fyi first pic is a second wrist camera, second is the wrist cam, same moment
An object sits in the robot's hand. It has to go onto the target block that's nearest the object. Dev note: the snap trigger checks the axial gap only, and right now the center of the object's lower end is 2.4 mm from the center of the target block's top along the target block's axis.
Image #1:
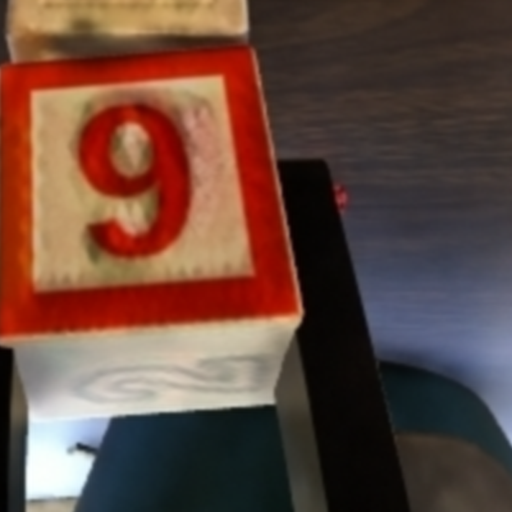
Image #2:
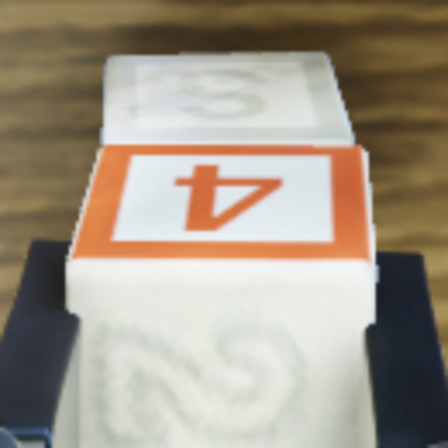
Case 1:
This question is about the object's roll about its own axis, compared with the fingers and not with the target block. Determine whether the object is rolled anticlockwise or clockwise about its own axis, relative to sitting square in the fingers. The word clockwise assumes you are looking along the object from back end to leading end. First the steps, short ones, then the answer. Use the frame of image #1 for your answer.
Across its leading end, its midline runs from (9, 121) to (247, 103)
Square in the fingers, that would run from (9, 119) to (247, 105)
So it's rolled about 2° anticlockwise
=> Anticlockwise

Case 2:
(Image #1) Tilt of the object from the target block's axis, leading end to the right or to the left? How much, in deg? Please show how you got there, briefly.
Leading end at (128, 112)
20 mm back along its center line: (141, 281)
If it were straight, that would be at (125, 282)
The difference has a component of 16.1 px to the right
At about 9.06 px/mm, that's 16.1 / 9.06 = 1.8 mm
Its back end leans asin(1.8 / 20) = 5° that way, so its leading end points to the left
=> 5° left

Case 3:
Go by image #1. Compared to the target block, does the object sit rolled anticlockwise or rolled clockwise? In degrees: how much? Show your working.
Across its leading end, its midline runs from (9, 121) to (247, 103)
Matched to the target block, that would run from (9, 121) to (247, 103)
So it's rolled about 0°
=> 0°

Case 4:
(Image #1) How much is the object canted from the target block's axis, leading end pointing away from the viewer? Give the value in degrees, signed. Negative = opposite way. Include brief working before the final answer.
If it were straight, the object would be seen about 64° from end-on
It's seen about 63° from end-on
Its back end leans 64 - 63 = 1° toward the viewer, so its leading end points away from the viewer
=> 1
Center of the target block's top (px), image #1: (129, 93)
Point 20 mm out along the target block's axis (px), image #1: (126, 258)
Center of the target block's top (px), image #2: (229, 260)
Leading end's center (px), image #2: (231, 267)
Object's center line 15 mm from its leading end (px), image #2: (226, 330)
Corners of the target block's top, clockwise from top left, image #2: (100, 143), (357, 138), (353, 372), (104, 379)
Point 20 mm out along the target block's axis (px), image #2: (240, 343)
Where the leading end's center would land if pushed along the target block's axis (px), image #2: (230, 258)
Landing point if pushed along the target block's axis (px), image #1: (128, 94)
